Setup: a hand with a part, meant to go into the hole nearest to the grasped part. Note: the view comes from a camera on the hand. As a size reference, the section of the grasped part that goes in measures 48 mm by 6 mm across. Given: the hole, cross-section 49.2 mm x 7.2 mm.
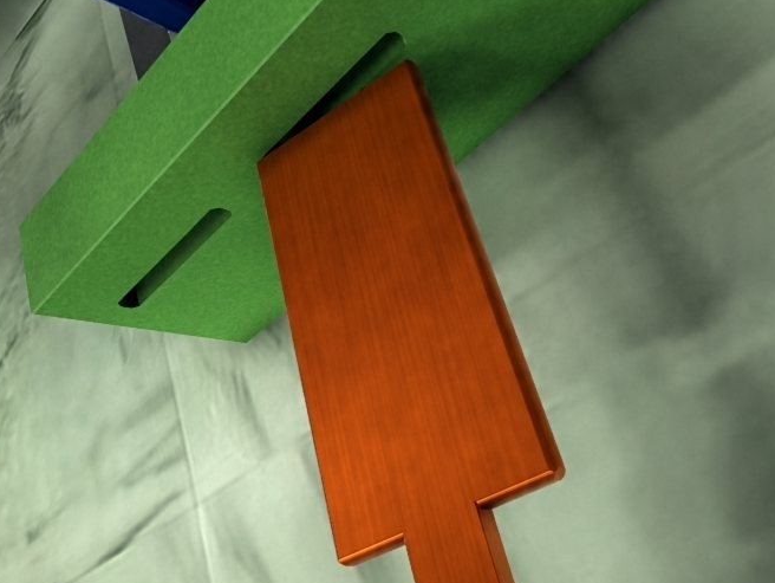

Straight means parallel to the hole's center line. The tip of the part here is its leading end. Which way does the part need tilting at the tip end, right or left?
Left
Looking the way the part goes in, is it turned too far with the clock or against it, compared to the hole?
With it
